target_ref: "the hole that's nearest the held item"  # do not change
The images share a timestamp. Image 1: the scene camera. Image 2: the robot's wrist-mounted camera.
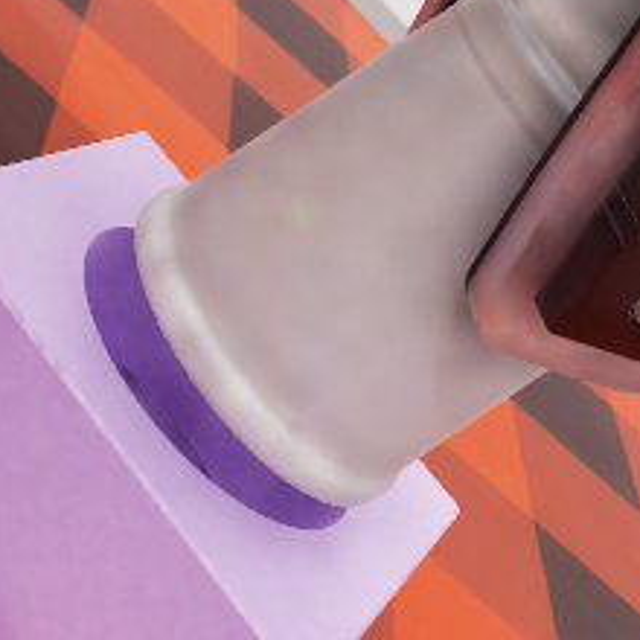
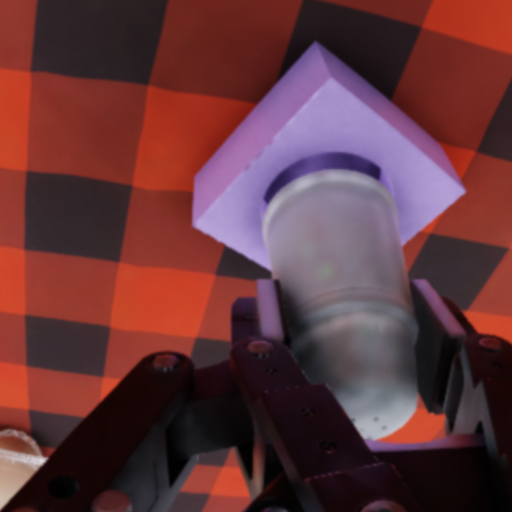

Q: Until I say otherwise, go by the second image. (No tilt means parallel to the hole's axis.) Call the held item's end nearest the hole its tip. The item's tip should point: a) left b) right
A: a
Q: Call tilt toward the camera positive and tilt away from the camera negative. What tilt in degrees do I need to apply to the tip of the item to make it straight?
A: -4°
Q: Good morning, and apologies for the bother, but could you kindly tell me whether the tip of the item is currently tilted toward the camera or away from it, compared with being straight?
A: Toward
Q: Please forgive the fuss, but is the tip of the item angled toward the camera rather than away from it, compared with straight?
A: Yes
